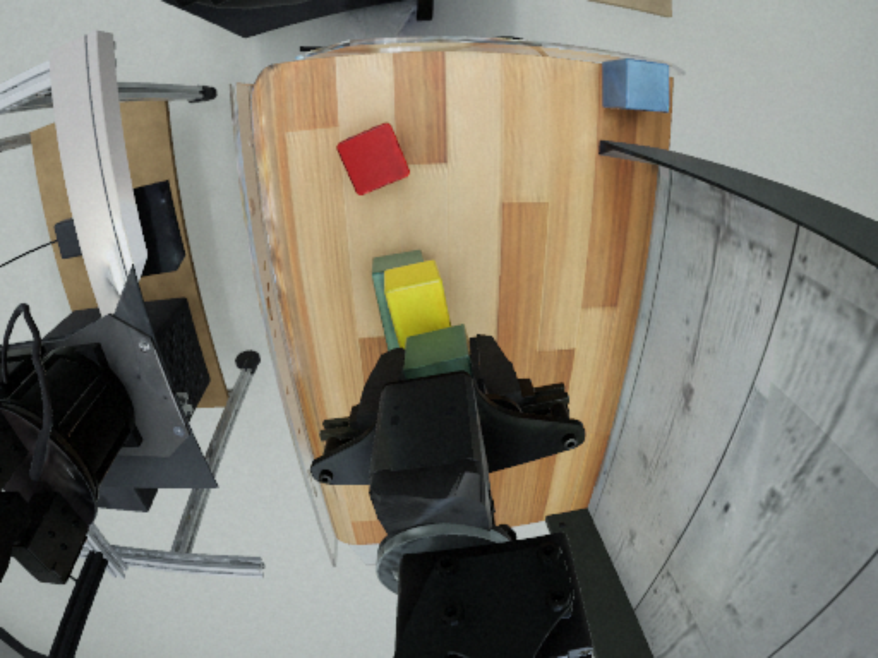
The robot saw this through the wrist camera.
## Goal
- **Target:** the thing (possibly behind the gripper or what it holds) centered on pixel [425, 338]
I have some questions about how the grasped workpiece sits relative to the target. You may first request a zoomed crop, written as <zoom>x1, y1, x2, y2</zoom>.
<zoom>340, 220, 550, 430</zoom>
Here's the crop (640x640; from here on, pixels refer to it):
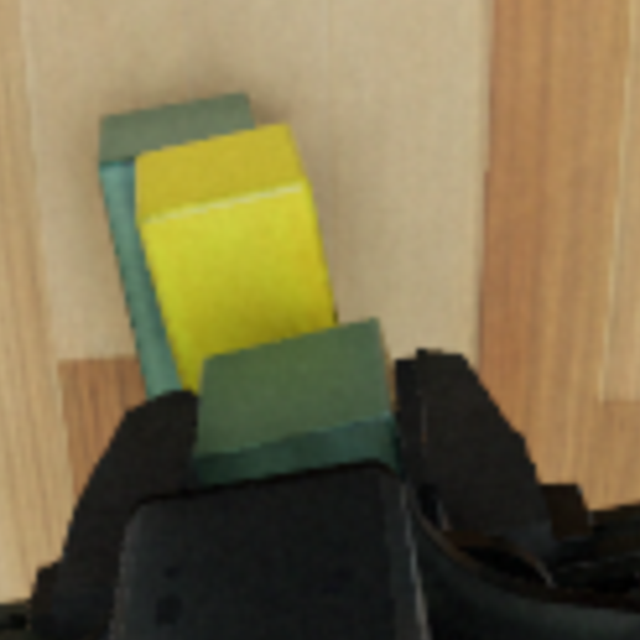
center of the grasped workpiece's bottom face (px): [311, 411]
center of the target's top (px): [260, 361]
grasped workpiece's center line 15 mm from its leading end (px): [313, 462]
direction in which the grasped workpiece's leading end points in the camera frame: [-0.01, -0.47, 0.88]
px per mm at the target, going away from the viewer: 5.3
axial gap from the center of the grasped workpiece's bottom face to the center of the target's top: 8.1 mm
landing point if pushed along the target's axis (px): [305, 386]
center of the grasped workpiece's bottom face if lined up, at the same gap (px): [265, 385]
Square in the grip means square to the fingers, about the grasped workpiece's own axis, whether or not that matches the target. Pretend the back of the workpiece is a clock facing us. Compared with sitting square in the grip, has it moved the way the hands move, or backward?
It has moved backward, 4°.
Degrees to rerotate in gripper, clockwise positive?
+4°
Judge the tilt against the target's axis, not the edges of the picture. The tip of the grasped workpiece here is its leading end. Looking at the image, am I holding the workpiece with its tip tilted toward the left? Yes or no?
No
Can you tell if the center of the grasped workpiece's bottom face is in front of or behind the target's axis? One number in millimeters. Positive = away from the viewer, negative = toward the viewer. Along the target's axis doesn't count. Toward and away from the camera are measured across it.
6.7
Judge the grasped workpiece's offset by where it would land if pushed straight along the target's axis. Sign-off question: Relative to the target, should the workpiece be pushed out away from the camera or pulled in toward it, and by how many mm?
In toward the camera, 6.7 mm
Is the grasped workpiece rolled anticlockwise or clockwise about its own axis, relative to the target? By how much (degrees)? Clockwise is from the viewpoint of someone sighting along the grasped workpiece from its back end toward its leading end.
anticlockwise, 3°
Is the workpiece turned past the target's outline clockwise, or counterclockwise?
counterclockwise
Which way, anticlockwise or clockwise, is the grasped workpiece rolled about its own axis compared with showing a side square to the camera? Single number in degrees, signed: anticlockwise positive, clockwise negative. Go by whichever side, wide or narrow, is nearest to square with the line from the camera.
13
